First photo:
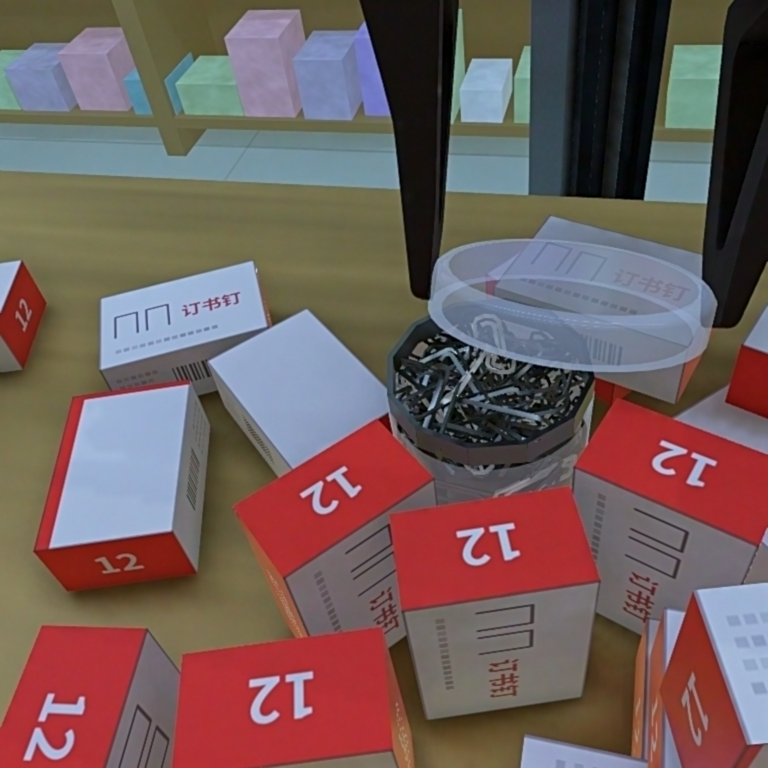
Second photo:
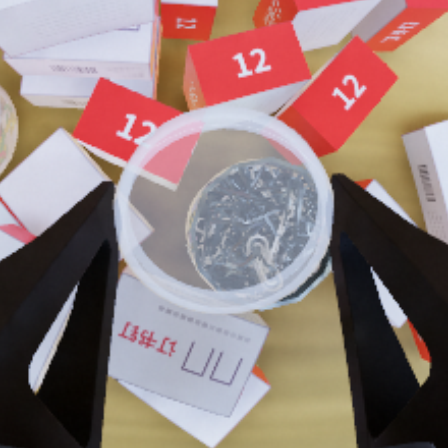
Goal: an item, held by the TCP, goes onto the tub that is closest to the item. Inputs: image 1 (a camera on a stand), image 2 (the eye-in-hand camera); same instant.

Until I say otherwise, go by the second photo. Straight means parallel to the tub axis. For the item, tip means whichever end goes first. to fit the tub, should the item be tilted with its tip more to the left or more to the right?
left
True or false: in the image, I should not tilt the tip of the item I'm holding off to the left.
False
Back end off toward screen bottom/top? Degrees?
Toward screen bottom, 23°
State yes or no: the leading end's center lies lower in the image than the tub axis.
No
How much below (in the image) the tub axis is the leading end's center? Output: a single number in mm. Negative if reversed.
-8
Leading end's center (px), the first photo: (564, 315)
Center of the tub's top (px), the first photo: (487, 366)
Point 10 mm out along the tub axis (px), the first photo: (486, 336)
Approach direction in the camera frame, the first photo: [0.12, 0.68, 0.73]
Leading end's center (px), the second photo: (223, 211)
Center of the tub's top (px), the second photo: (267, 234)
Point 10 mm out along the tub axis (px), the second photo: (274, 236)
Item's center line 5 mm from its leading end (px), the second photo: (224, 219)
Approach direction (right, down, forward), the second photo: [-0.06, 0.12, 0.99]
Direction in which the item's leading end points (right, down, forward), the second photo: [0.04, -0.29, 0.96]
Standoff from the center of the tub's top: 24 mm
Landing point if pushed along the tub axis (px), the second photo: (214, 210)
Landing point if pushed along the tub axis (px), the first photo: (559, 395)
